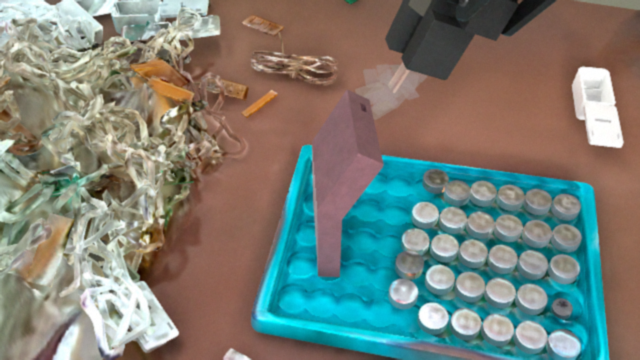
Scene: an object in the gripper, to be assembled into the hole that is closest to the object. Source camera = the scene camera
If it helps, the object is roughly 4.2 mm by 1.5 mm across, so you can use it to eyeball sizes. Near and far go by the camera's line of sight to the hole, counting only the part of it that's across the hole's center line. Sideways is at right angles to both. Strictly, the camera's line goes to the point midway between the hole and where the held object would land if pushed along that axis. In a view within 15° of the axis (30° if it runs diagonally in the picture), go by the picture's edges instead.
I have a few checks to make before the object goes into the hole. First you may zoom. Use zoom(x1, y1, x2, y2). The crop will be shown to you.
zoom(340, 50, 450, 160)
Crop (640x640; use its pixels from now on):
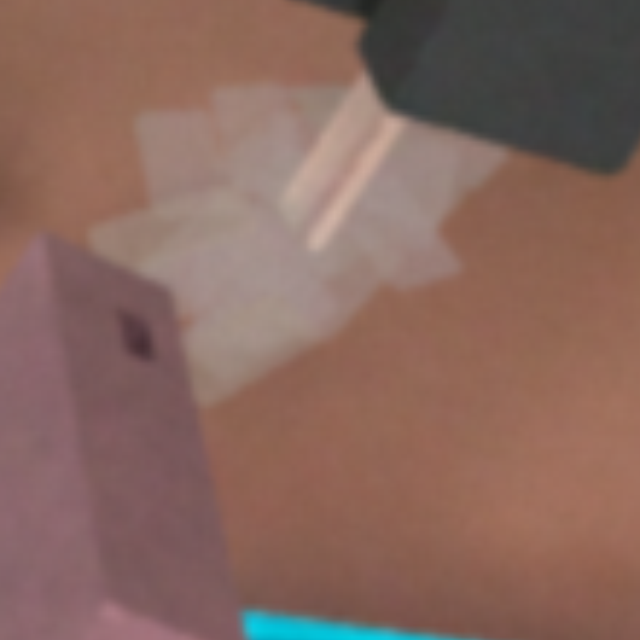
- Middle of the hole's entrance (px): (136, 335)
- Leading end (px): (297, 230)
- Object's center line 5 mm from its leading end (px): (341, 162)
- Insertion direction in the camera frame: [-0.49, 0.69, 0.53]
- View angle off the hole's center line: 66 deg
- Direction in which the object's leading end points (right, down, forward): [-0.45, 0.71, 0.54]
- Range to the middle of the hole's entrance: 22.9 cm
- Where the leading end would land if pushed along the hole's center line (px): (160, 421)
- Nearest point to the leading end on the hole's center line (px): (268, 147)
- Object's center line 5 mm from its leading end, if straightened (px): (345, 164)

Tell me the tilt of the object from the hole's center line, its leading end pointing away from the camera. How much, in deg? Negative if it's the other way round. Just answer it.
1

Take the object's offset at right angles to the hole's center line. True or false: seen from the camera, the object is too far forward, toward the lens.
True

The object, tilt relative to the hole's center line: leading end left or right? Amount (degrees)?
Right, 2 deg

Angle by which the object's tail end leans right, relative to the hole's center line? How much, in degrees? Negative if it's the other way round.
-2

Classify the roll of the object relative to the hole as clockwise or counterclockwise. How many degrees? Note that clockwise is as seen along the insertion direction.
Hard to tell from this view: probably between 1 deg clockwise and 38 deg counterclockwise. A closer look or another angle would help.
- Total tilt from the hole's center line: 3 deg
